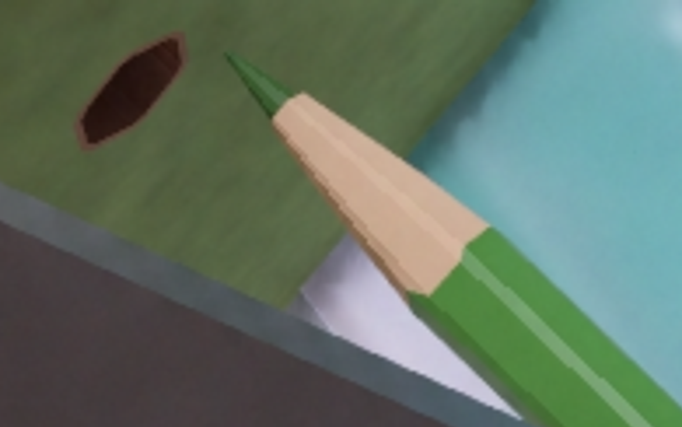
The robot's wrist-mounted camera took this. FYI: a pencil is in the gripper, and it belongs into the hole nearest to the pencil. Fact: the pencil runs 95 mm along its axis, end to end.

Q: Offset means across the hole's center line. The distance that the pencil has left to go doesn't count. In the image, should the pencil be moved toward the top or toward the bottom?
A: Bottom

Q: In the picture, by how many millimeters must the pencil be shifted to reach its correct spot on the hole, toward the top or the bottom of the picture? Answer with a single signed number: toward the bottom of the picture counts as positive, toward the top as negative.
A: +6.1 mm

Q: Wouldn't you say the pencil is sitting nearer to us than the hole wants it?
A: Yes

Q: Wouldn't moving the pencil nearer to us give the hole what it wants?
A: No
